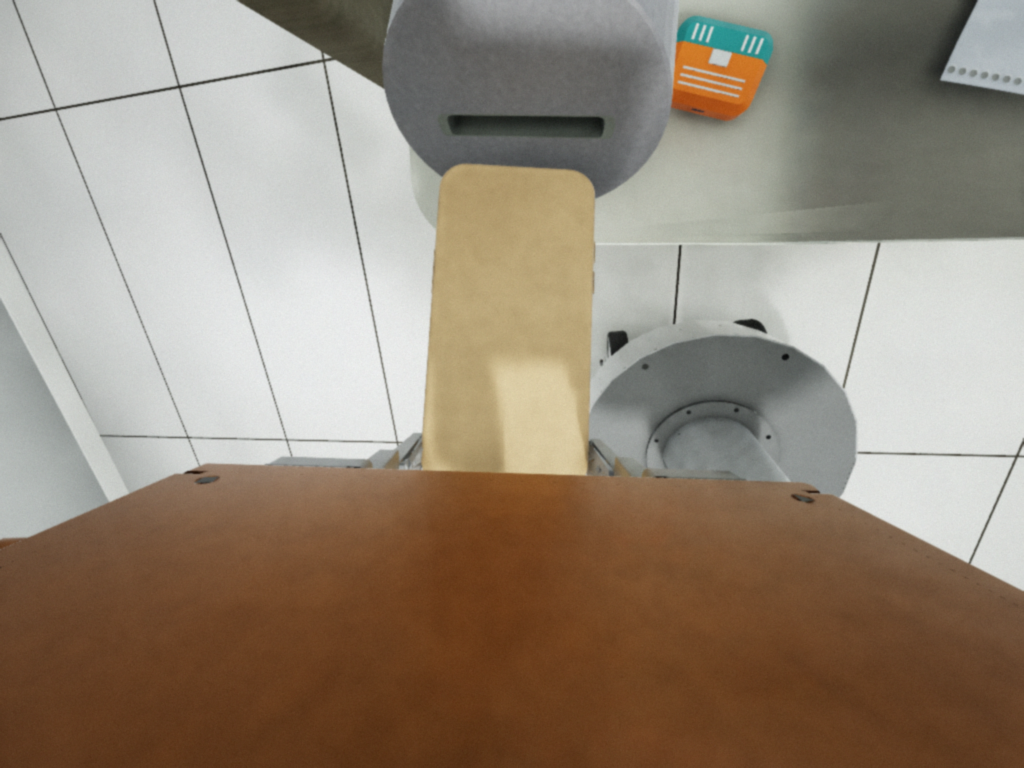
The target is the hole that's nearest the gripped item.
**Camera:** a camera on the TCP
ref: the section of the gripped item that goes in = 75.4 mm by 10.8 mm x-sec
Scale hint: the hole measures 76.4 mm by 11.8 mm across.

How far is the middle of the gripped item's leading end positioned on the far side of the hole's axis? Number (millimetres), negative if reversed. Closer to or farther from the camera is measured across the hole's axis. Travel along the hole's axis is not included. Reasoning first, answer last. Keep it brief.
Leading end at (518, 171), hole at (524, 126)
Gap along the axis ≈ 20.7 mm
Pushed straight in, it lands at (523, 133)
Its miss has a component of 7.1 px away from the camera
Scale that way ≈ 1.65 px/mm
Offset = 7.1 / 1.65 = 4.3 mm
Final answer: 4.3
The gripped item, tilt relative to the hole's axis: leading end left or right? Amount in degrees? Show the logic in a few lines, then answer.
Leading end at (518, 171)
50 mm back along its center line: (513, 269)
If it were straight, that would be at (505, 266)
The difference has a component of 8.5 px right
At about 2.11 px/mm, that's 8.5 / 2.11 = 4.0 mm
Its back end leans asin(4.0 / 50) = 5° that way, so its leading end points left
Final answer: 5° left
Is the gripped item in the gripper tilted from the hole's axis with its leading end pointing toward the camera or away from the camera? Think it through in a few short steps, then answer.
Leading end at (518, 171)
50 mm back along its center line: (513, 269)
If it were straight, that would be at (505, 266)
The difference has a component of 1.7 px away from the camera
At about 0.93 px/mm, that's 1.7 / 0.93 = 1.8 mm
Its back end leans asin(1.8 / 50) = 2° that way, so its leading end points toward the camera
Final answer: Toward
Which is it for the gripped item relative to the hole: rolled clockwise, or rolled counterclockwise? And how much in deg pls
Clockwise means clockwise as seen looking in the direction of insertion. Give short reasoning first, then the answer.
Across its leading end, its midline runs from (456, 167) to (580, 174)
Matched to the hole, that would run from (458, 173) to (581, 168)
So it's rolled about 8° clockwise
Final answer: 8° clockwise
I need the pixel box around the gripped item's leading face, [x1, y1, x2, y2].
[455, 160, 580, 180]
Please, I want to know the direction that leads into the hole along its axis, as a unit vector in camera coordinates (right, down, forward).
[0.12, -0.98, 0.14]
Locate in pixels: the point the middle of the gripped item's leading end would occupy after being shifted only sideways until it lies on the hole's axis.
(519, 164)
